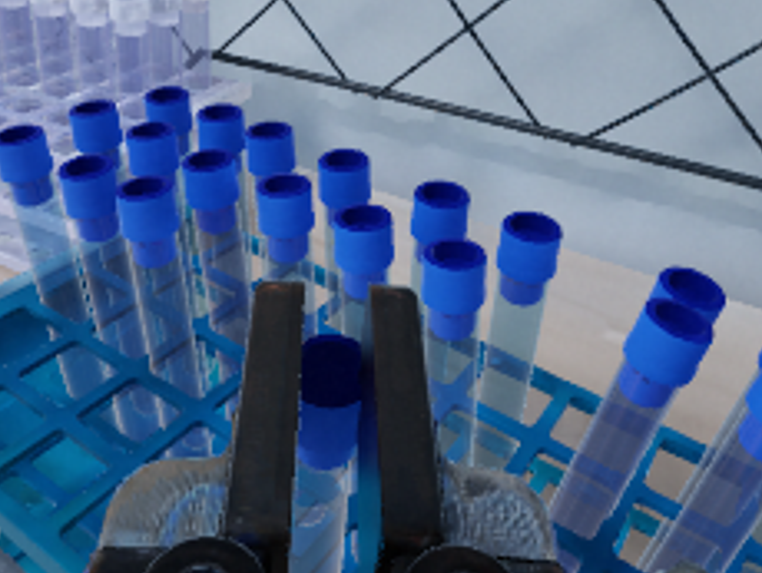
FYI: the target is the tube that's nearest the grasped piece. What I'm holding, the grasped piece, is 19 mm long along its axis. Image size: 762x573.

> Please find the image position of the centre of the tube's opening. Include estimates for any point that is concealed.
(310, 480)

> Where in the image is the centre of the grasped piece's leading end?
(324, 444)

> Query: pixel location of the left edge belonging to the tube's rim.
(278, 478)

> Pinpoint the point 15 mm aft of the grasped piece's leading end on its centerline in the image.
(329, 385)

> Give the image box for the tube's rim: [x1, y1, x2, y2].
[278, 454, 343, 507]

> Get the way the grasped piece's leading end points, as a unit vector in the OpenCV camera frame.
[-0.06, 0.79, 0.61]

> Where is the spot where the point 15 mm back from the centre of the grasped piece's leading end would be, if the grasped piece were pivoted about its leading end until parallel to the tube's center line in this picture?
(329, 370)

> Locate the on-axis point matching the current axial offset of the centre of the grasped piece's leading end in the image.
(311, 469)

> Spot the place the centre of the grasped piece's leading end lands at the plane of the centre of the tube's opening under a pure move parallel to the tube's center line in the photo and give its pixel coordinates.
(323, 454)

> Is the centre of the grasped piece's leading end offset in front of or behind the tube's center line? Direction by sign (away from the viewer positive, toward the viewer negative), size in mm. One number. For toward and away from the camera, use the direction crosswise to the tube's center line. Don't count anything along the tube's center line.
5.1

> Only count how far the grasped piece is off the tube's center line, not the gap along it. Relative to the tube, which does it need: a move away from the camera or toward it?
toward

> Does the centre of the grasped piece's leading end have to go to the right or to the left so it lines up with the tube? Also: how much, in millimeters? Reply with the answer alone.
Left, 1.8 mm

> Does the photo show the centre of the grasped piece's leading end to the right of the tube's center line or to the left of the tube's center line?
Right

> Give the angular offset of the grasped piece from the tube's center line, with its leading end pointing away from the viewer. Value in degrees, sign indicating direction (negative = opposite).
11.3
